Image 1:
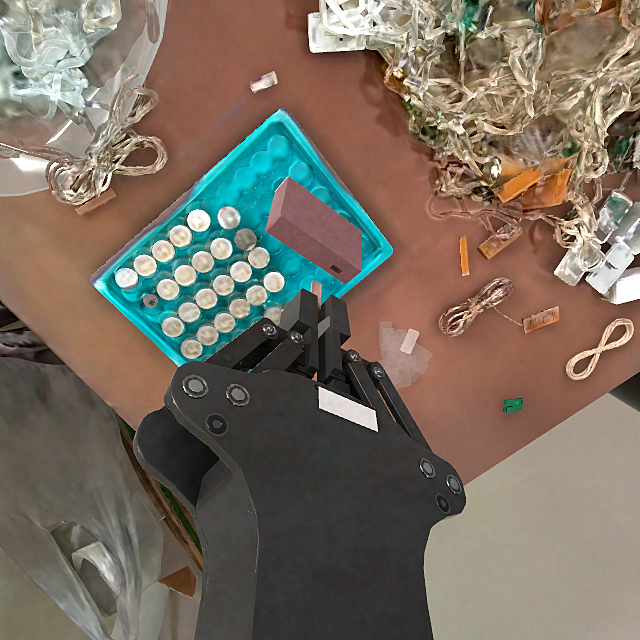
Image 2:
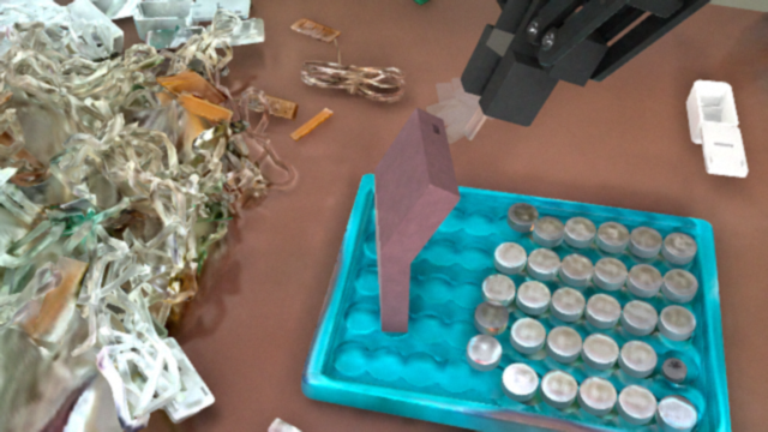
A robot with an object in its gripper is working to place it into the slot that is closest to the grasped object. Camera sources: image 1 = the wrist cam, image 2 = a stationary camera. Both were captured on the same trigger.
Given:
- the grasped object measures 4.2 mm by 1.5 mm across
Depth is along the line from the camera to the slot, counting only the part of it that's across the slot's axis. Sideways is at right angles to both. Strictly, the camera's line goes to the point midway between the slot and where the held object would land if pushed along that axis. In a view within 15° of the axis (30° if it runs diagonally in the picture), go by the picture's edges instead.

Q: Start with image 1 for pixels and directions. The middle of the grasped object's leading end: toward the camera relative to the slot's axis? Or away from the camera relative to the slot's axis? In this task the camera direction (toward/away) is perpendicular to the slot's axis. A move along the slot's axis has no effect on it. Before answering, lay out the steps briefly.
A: Image 1: leading end at [316, 283], slot at [336, 269]
Image 2: leading end at [467, 136], slot at [436, 129]
Let g be the gap along the axis, d the offset away from image 1's camera, and s the offset to the right in image 1
s ≈ -7.5 mm
In image 1 it looks 6.0 mm out along the axis: 0.66 g + 0.75 d + 0.02 s = 6.0
In image 2 it looks 3.7 mm out along the axis: 0.91 g + 0.35 d + 0.21 s = 3.7
Solving: g = 4.0 mm, d = 4.7 mm
=> away
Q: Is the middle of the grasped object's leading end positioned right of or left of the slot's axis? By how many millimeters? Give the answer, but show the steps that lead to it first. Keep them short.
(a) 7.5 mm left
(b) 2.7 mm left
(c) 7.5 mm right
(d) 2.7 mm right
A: Leading end at [316, 283], slot at [336, 269]
Gap along the axis ≈ 3.8 mm
Pushed straight in, it lands at [317, 276]
Its miss has a component of 18.2 px left
Scale that way ≈ 2.44 px/mm
Offset = 18.2 / 2.44 = 7.5 mm
=> a
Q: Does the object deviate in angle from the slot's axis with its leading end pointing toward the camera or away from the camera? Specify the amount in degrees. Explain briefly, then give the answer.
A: Leading end at [316, 283]
10 mm back along its center line: [315, 299]
If it were straight, that would be at [314, 300]
The difference has a component of 0.6 px toward the camera
At about 1.79 px/mm, that's 0.6 / 1.79 = 0.3 mm
Its rear end leans asin(0.3 / 10) = 2° that way, so its leading end points away from the camera
=> away, 2 deg
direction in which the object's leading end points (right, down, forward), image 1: [0.04, -0.72, 0.70]
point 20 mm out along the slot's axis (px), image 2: [472, 77]
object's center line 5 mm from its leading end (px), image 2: [475, 123]
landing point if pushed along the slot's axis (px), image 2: [460, 145]
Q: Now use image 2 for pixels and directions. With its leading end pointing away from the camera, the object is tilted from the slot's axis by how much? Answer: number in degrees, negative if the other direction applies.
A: +1
